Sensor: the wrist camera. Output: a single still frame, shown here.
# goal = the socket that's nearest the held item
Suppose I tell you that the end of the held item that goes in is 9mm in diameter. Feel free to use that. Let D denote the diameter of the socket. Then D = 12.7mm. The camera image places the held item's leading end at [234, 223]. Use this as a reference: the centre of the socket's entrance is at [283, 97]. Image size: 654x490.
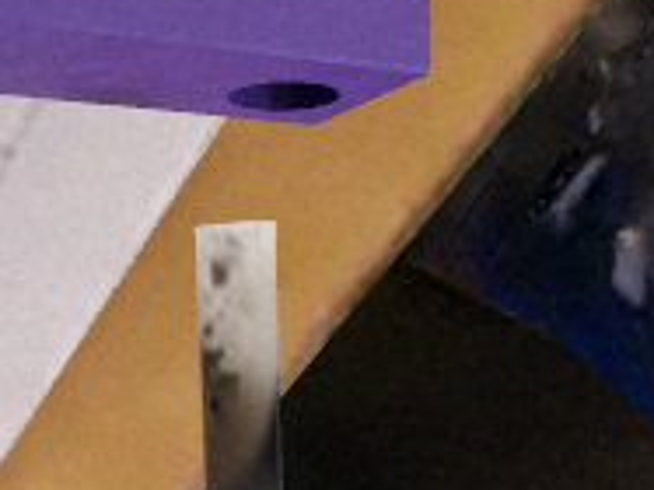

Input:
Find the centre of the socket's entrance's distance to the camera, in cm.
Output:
14.4 cm
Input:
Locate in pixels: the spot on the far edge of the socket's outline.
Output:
[282, 111]
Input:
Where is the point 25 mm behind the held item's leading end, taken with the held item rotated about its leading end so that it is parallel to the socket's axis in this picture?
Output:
[240, 447]
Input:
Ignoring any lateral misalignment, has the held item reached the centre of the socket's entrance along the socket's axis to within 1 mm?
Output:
no
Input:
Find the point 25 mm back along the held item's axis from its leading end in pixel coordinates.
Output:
[242, 445]
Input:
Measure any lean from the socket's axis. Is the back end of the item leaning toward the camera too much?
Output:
No
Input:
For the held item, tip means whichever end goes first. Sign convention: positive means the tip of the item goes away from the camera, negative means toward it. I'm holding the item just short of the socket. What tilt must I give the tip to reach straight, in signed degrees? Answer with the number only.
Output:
5.3
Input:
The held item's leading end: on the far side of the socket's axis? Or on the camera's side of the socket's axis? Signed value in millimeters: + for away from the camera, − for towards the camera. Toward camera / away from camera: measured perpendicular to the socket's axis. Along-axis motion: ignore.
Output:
-2.1
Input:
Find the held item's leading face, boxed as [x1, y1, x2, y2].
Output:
[195, 220, 274, 225]
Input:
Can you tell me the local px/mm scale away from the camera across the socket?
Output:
2.3
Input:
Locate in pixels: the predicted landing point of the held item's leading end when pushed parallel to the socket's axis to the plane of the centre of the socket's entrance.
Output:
[231, 93]
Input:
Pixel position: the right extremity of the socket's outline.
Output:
[341, 95]
